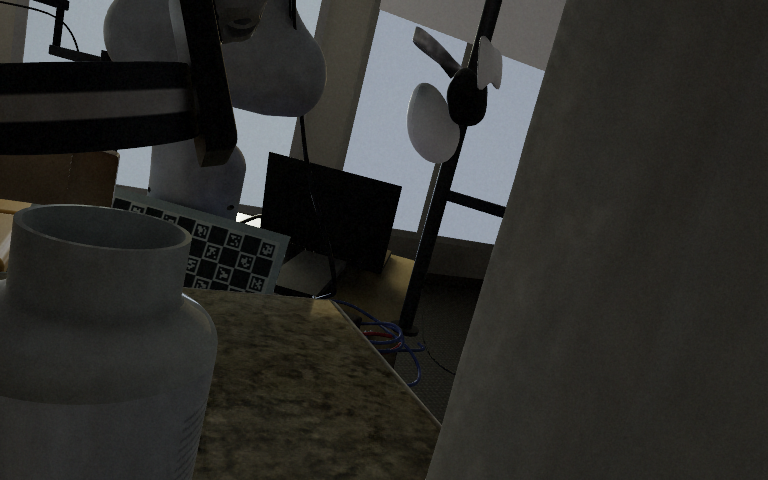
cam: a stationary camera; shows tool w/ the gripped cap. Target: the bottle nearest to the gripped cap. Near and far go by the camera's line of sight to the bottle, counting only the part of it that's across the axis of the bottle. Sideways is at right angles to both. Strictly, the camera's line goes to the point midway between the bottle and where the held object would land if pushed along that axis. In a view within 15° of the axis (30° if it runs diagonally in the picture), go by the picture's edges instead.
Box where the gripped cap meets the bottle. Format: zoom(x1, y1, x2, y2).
zoom(0, 10, 280, 290)
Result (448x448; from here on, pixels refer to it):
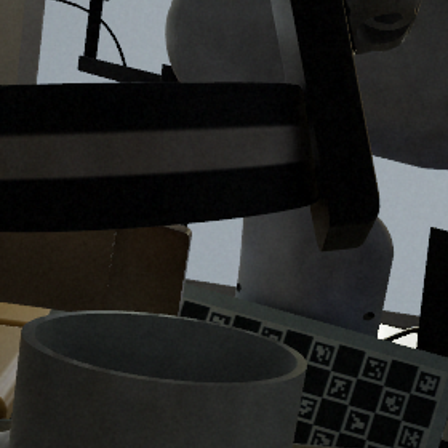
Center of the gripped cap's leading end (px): [154, 210]
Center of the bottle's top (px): [174, 345]
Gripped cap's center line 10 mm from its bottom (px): [138, 126]
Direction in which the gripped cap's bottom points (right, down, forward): [0.03, 0.95, 0.30]
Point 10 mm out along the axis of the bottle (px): [186, 267]
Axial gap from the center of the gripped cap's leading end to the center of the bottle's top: 15.6 mm
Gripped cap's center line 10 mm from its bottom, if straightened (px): [165, 129]

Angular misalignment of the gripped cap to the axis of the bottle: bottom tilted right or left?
Right

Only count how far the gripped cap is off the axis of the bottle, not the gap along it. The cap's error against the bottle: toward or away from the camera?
Away
